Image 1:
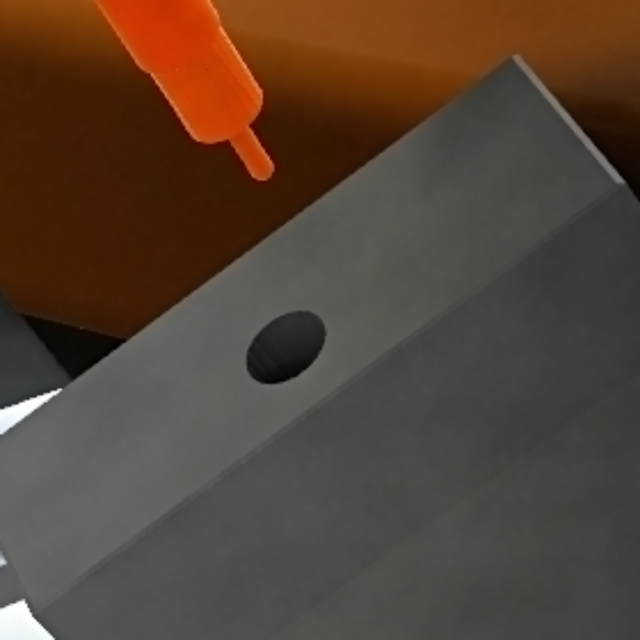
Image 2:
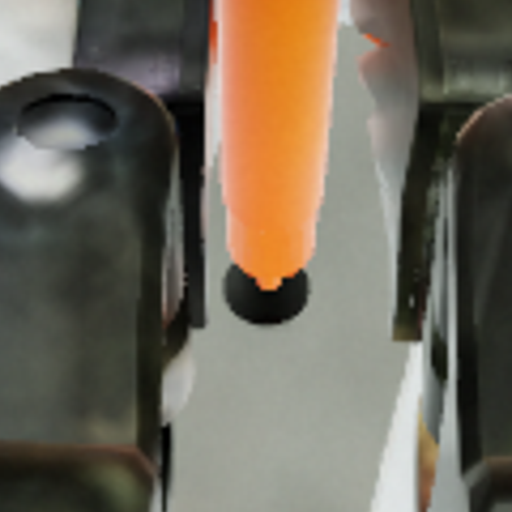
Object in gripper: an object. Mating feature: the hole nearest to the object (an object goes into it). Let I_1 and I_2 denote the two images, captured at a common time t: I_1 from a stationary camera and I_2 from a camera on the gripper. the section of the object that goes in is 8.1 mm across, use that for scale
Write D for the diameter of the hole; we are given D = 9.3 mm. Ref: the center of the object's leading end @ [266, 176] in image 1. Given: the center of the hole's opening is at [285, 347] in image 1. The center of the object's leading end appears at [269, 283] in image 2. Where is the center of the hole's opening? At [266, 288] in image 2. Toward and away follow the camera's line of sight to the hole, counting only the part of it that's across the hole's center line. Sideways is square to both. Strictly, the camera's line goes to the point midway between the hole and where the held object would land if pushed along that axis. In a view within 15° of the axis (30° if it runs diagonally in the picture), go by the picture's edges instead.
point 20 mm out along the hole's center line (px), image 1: [190, 229]
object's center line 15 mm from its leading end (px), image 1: [201, 74]
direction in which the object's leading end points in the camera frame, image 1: [0.48, 0.60, 0.63]
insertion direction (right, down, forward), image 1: [0.54, 0.56, 0.63]
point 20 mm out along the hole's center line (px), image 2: [270, 190]
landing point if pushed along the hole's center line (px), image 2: [265, 365]
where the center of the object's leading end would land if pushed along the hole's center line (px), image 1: [349, 282]
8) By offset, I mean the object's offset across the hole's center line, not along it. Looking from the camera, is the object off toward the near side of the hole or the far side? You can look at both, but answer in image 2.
Near side
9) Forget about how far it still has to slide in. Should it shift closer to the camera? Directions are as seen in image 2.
No
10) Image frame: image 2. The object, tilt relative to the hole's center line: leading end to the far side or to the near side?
far side
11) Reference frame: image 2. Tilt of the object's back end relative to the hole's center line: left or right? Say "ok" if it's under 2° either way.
ok
